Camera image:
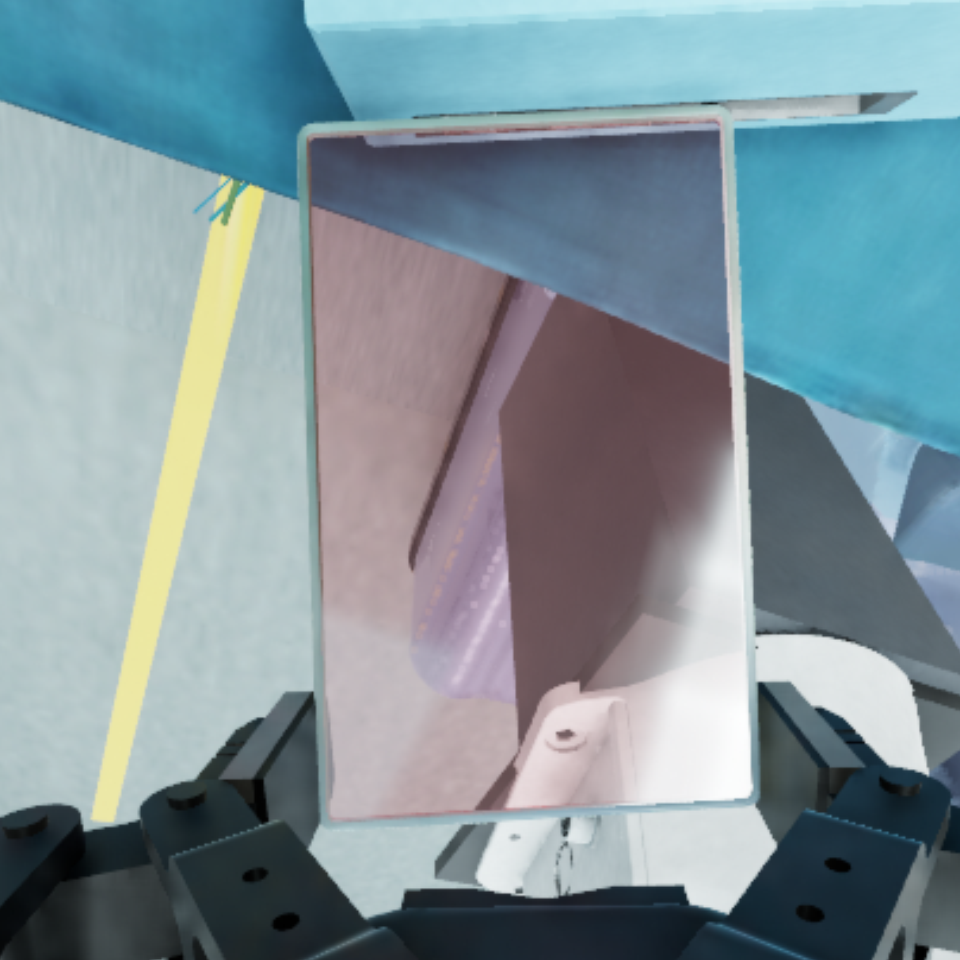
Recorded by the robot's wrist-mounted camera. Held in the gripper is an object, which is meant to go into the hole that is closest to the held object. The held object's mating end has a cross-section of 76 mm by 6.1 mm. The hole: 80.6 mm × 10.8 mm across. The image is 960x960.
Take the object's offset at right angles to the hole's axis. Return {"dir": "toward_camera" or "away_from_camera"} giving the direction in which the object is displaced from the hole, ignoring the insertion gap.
{"dir": "toward_camera"}
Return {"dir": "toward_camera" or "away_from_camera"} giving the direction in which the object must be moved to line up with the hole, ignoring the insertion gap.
{"dir": "away_from_camera"}
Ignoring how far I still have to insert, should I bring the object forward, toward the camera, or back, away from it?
I should bring it back.
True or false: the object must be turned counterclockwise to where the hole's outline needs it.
False
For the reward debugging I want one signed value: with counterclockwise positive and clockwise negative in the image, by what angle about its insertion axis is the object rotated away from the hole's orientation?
1.8°
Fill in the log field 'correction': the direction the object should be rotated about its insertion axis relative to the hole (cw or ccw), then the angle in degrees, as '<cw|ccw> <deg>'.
cw 1.8
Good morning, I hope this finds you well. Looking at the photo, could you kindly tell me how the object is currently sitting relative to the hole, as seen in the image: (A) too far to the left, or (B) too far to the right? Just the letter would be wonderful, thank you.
A
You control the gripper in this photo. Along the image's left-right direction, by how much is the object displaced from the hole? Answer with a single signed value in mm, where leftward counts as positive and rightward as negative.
+27 mm
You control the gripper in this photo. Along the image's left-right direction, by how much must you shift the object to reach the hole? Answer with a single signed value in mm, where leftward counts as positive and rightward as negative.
-27 mm
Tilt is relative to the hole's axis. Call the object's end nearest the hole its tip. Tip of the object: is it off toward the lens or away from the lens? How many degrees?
Away from the lens, 11.3°
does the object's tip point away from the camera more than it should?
yes
